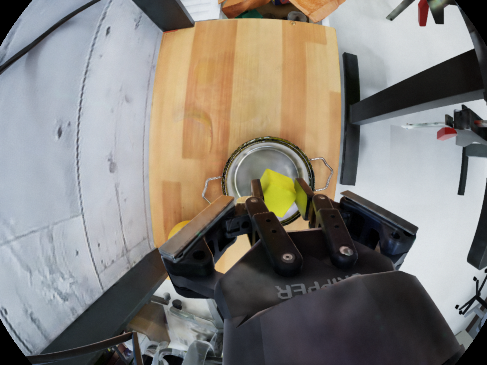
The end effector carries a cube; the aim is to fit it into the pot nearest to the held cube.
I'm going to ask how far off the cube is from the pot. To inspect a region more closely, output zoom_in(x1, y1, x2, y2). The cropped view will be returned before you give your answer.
zoom_in(160, 70, 360, 270)
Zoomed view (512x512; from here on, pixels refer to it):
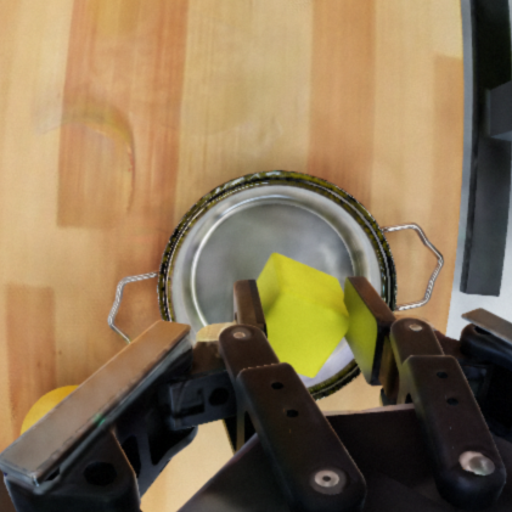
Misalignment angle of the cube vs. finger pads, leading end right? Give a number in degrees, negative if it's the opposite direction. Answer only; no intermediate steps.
1
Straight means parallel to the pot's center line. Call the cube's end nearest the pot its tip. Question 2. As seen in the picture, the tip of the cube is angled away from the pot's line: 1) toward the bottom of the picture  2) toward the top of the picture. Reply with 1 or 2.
2
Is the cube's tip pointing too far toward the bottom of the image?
No
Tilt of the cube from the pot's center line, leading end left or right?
Left
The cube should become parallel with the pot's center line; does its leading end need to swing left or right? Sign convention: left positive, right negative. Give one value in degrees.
-5
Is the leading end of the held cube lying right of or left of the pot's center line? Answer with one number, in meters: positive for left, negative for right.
-0.0036
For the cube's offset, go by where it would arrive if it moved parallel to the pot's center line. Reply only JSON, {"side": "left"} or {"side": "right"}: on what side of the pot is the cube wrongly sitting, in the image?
{"side": "right"}
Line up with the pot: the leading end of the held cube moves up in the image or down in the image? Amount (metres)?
Down, 0.0017 m
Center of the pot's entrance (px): (278, 293)
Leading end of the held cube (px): (288, 294)
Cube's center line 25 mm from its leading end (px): (297, 331)
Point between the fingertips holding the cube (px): (300, 299)
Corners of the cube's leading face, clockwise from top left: (272, 249), (338, 277), (302, 334), (238, 310)
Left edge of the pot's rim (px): (161, 292)
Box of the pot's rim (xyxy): [162, 175, 392, 403]
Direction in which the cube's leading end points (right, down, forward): [0.00, -0.51, 0.86]
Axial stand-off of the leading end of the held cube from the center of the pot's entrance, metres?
Can't tell exactly from nearly end-on: probably 0.0000 to 0.0130 m. A side view would settle it.
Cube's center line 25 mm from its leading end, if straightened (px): (292, 307)
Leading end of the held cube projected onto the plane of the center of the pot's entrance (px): (287, 289)
